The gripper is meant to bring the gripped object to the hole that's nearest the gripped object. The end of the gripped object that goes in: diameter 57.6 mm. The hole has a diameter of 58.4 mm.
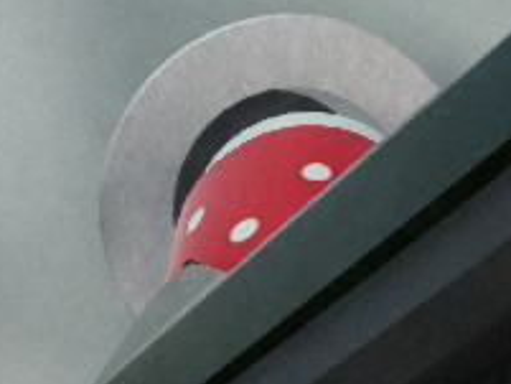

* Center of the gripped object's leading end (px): (309, 215)
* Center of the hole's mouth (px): (295, 209)
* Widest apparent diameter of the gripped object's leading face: 227 px
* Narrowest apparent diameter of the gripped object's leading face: 194 px
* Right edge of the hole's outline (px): (412, 206)
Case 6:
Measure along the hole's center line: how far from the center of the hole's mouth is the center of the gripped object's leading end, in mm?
Hard to tell when looking along the axis: about 0 to 20 mm. A side view would help.
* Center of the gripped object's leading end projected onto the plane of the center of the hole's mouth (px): (299, 209)
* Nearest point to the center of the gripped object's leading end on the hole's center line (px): (304, 215)
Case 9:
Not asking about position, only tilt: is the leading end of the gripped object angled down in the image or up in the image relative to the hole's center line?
Up
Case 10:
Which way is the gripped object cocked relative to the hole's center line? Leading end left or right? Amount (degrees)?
Right, 9 deg
